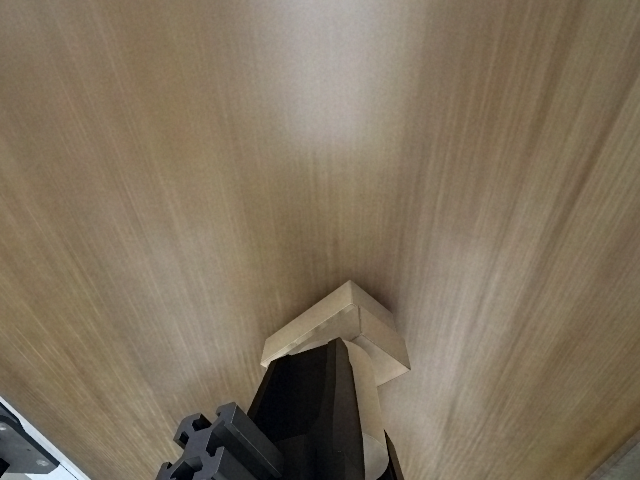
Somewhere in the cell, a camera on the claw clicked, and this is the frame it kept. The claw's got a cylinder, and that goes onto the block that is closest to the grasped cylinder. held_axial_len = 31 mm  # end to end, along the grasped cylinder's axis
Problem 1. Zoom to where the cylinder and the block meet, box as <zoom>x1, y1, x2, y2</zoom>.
<zoom>190, 150, 520, 480</zoom>
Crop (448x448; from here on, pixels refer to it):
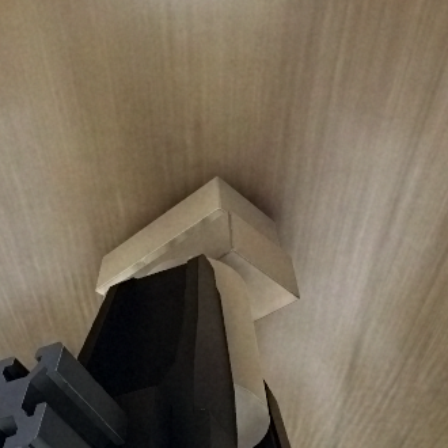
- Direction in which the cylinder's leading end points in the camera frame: [0.02, -0.45, 0.89]
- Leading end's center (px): (194, 295)
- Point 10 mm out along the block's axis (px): (192, 349)
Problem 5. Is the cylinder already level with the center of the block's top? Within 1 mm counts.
No
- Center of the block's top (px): (192, 317)
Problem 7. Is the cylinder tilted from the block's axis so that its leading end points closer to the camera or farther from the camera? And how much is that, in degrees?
7° farther
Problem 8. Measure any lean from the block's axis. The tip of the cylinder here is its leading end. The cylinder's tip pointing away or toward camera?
away
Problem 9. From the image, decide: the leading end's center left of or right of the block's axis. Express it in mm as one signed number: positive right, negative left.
0.4
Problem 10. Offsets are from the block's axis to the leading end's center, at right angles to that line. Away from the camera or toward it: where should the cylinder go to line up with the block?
Away from it
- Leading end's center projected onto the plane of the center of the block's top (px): (194, 272)
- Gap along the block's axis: 7.4 mm
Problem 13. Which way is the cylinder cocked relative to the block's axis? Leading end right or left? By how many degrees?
1° left
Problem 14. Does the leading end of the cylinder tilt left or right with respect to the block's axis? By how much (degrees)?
1° left
